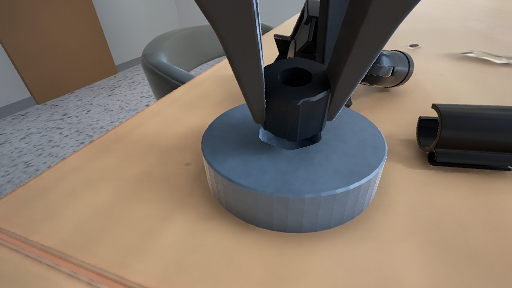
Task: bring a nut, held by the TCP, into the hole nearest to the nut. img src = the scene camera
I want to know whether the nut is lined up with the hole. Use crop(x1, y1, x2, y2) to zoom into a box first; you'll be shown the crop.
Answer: crop(210, 70, 400, 260)
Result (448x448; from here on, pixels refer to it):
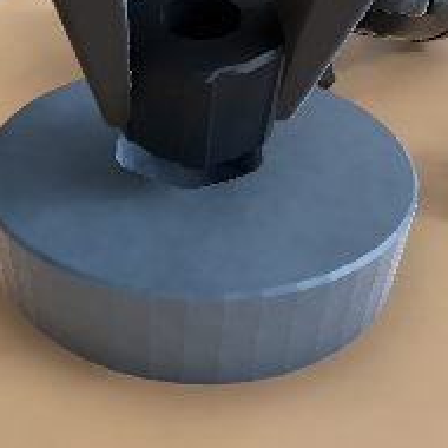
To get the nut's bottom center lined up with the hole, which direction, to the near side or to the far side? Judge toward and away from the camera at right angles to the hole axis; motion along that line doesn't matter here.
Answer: Far side
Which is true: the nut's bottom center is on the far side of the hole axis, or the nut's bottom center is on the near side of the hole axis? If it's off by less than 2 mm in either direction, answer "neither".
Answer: Near side
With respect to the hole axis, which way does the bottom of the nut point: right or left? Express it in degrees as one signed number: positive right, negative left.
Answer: -0.8
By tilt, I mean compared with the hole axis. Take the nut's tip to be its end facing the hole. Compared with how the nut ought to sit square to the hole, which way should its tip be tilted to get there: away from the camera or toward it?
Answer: Toward it
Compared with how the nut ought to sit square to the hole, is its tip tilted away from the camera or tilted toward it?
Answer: Away from the camera
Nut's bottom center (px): (194, 114)
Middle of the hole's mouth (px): (188, 144)
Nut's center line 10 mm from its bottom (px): (198, 55)
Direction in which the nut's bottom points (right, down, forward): [0.07, 0.65, 0.76]
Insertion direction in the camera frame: [0.04, 0.83, 0.55]
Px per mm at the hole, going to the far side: 3.4
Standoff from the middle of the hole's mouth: 7.5 mm
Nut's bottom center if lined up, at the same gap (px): (190, 99)
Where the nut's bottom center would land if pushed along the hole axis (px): (192, 160)
